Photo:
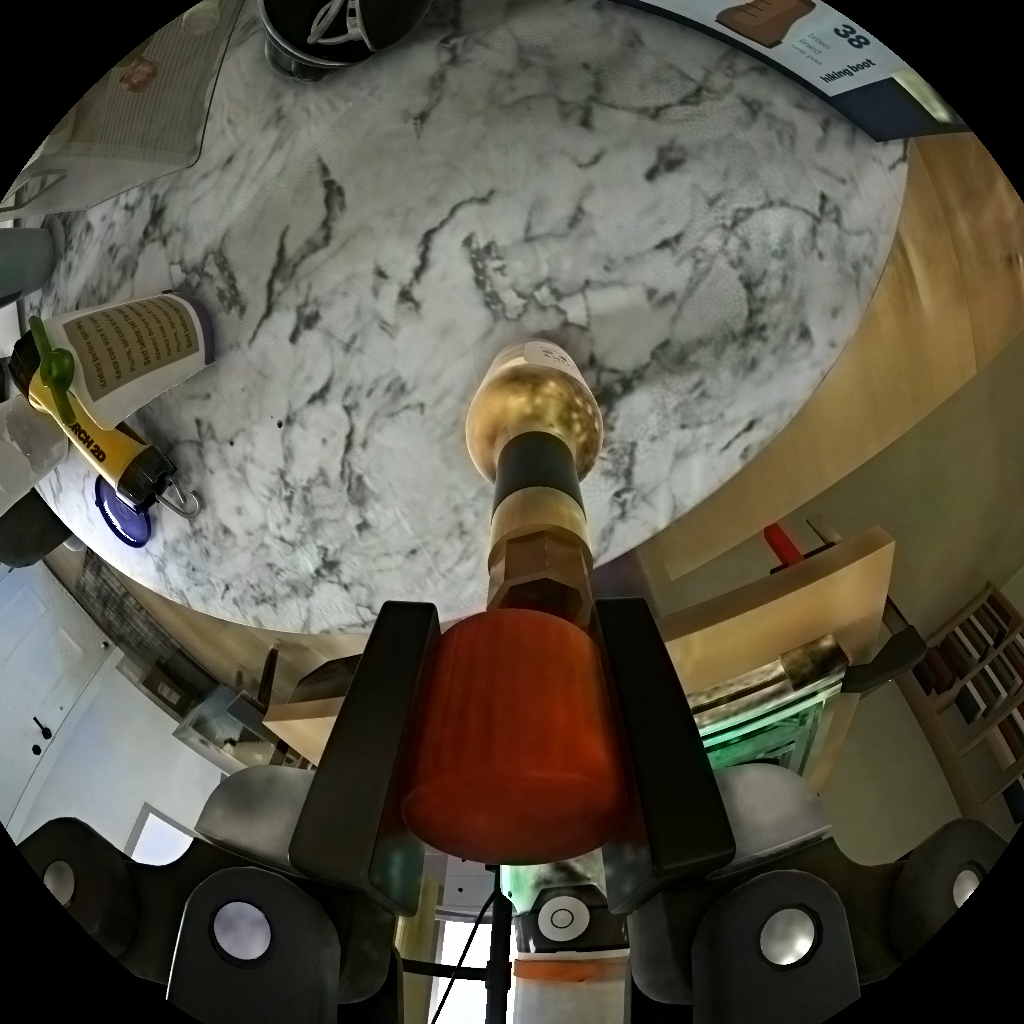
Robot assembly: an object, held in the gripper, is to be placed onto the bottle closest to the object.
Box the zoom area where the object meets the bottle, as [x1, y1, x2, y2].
[130, 454, 700, 1024]
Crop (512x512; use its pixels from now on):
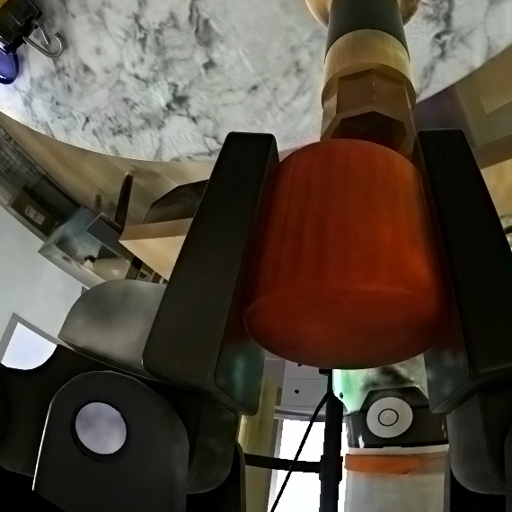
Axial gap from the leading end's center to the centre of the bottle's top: 19 mm
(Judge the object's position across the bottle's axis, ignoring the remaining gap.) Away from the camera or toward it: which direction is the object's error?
Toward the camera.
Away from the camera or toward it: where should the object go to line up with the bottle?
Away from it
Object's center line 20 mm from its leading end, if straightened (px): x=343, y=335
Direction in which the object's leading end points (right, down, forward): [0.03, -0.35, 0.94]
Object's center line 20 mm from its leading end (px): x=344, y=324
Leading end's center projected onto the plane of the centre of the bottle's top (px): x=350, y=118
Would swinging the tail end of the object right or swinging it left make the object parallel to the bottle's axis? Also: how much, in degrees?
Left, 1°
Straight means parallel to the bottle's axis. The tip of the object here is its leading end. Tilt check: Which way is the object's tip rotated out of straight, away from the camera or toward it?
The tip is rotated 10° away from the camera.
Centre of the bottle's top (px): x=370, y=142
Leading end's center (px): x=347, y=202
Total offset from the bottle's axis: 7 mm
